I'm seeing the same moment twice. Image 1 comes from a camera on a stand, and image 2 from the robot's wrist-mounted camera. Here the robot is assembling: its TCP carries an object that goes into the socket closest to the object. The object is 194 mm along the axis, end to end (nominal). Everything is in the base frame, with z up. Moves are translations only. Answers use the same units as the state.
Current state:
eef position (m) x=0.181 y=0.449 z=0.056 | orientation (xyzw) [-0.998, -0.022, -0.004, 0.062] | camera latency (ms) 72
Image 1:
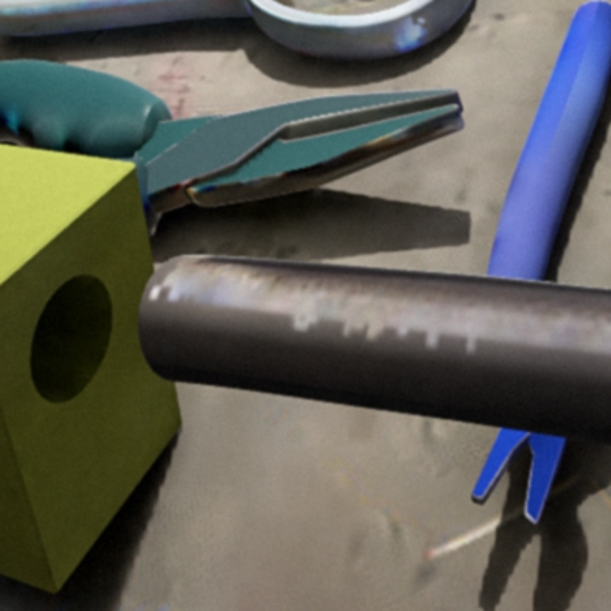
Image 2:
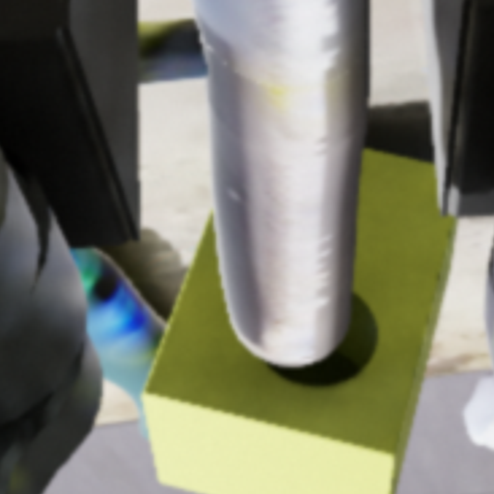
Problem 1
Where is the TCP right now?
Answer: x=0.181 y=0.449 z=0.056
